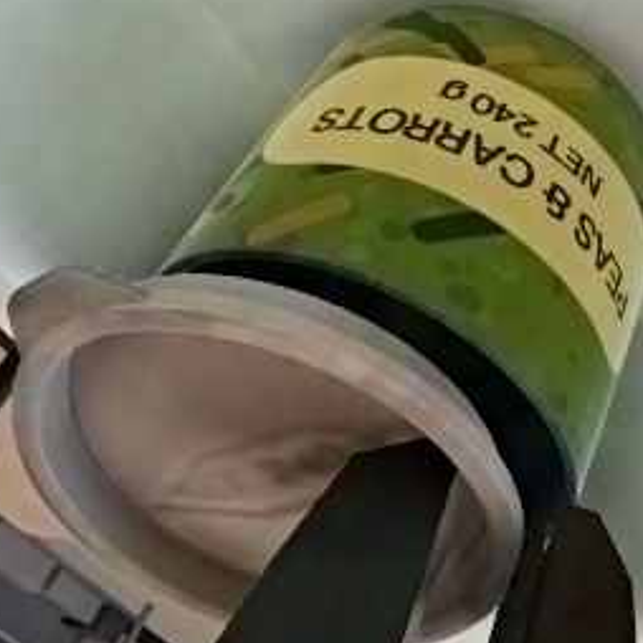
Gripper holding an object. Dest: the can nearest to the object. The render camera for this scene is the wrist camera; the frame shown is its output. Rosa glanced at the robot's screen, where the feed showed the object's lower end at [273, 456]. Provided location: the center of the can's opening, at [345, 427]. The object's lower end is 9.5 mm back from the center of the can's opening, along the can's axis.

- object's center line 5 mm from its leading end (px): [261, 487]
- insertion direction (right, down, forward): [0.43, -0.75, 0.50]
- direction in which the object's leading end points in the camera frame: [0.26, -0.71, 0.65]
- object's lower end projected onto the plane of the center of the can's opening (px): [306, 398]
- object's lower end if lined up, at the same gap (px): [314, 485]

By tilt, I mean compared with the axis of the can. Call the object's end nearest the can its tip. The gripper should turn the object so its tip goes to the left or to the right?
So the tip goes to the right.

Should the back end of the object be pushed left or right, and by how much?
Left, 7°

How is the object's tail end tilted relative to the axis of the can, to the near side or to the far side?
near side

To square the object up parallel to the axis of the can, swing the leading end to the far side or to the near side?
near side

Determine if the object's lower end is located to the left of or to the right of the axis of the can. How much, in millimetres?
left, 6.2 mm

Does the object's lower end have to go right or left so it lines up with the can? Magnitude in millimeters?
right, 6.2 mm
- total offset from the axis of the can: 6.5 mm
